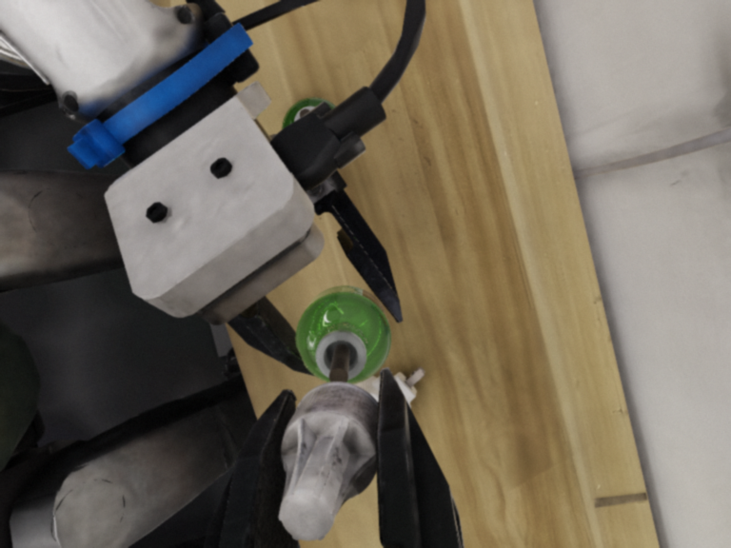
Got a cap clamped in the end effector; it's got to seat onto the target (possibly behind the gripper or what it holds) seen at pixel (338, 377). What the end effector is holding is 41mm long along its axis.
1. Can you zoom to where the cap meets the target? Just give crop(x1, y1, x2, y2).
crop(250, 360, 410, 520)
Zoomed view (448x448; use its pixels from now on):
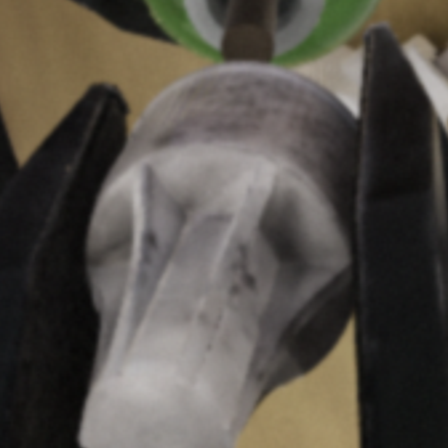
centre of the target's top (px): [247, 49]
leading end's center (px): [251, 184]
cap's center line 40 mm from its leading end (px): [156, 436]
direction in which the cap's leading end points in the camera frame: [0.13, -0.16, 0.98]
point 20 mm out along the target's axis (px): [240, 110]
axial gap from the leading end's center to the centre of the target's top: 29.2 mm
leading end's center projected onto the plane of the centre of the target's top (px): [259, 82]
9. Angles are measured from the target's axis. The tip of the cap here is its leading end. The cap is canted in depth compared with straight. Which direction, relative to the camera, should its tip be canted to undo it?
Away from the camera
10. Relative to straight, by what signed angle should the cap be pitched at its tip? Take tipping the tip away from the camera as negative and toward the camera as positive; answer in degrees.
-3°
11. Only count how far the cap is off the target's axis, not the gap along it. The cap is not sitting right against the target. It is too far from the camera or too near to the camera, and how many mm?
Too far from the camera, by 4.3 mm.
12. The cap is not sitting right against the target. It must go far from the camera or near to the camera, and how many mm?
Near to the camera, by 4.3 mm.
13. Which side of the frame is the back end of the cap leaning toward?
Left
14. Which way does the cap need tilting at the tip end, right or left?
Left
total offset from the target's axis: 4.7 mm
